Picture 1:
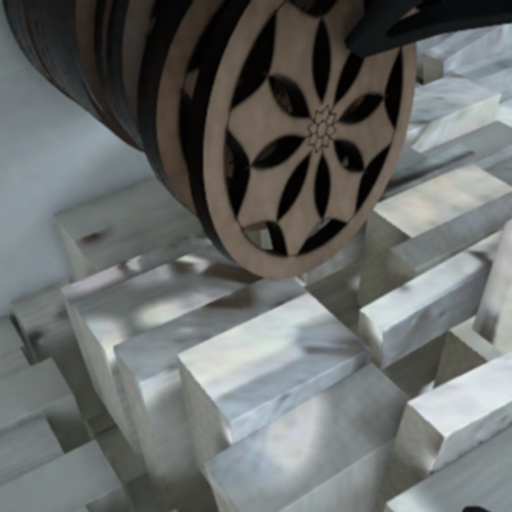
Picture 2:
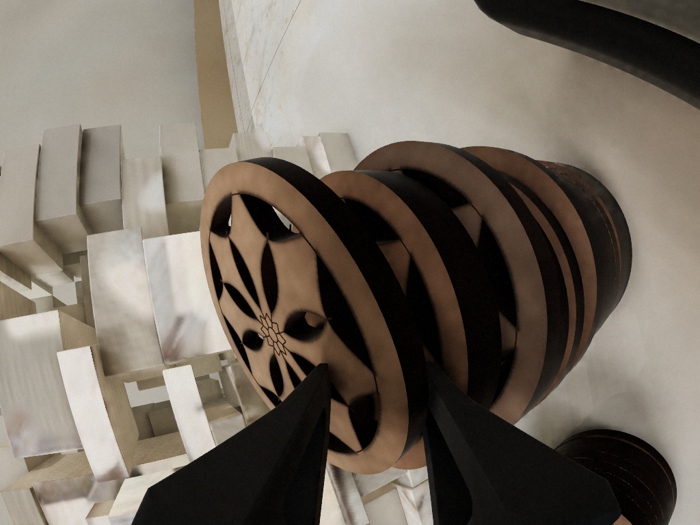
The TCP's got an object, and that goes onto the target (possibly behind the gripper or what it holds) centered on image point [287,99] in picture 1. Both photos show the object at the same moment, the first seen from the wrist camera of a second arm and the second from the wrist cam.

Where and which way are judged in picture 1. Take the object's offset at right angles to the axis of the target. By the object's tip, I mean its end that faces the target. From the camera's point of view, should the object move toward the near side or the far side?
Toward the far side.
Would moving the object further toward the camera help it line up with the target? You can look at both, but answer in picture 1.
No
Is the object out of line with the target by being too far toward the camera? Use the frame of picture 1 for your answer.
Yes
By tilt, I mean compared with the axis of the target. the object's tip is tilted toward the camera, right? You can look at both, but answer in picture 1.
yes
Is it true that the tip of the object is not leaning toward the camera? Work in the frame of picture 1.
No
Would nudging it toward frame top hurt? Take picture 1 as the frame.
No
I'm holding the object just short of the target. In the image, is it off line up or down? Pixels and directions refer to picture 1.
down
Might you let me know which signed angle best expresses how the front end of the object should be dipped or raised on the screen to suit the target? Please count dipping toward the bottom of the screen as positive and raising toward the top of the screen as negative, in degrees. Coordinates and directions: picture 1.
-13°
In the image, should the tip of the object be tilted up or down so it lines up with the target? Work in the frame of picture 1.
up
